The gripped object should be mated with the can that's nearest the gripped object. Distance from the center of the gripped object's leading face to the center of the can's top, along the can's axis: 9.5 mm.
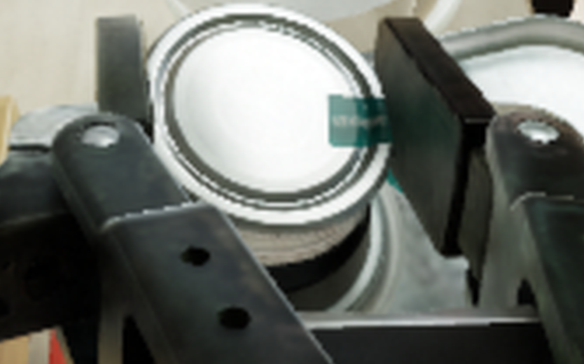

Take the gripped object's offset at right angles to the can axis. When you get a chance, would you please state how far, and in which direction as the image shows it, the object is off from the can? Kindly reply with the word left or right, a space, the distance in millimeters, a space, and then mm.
left 2 mm

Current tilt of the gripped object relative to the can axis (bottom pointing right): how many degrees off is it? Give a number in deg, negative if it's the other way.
-12

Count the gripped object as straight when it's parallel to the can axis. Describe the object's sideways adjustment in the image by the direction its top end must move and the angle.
Left, 12°

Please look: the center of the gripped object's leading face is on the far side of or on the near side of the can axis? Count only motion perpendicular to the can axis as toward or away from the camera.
far side

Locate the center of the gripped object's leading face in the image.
x=251, y=146

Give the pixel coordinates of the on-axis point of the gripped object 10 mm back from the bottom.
x=262, y=114

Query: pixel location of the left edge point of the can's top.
x=153, y=190

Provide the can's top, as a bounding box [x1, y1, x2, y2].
[153, 96, 373, 296]

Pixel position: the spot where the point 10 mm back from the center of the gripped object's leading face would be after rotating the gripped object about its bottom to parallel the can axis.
x=249, y=113

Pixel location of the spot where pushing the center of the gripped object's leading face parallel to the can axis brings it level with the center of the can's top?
x=252, y=176
